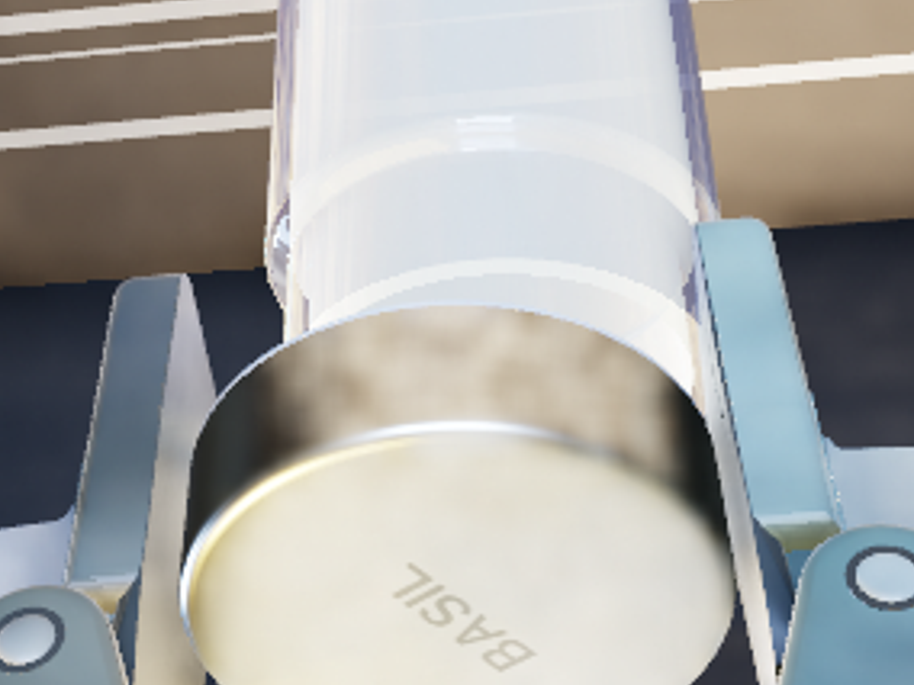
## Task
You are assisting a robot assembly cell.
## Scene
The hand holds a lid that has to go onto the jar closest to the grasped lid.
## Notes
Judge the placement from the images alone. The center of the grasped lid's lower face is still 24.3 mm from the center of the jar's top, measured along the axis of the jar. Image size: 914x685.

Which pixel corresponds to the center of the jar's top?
(494, 279)
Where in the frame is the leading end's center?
(452, 481)
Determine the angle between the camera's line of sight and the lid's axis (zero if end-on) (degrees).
51°
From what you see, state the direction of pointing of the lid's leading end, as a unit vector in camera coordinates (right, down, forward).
[0.01, -0.63, 0.78]
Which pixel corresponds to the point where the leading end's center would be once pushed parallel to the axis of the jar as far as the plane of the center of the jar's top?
(446, 252)
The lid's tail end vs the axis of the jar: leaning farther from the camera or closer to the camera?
closer
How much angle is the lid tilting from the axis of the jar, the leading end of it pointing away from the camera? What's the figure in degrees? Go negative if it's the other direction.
9
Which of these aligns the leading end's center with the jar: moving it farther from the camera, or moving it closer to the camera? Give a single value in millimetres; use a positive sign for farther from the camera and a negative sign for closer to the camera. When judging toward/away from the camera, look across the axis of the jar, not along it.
4.5
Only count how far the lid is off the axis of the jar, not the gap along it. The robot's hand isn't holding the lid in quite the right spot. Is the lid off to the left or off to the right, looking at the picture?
It's off to the left.
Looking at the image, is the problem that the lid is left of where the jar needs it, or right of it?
It's left of it.
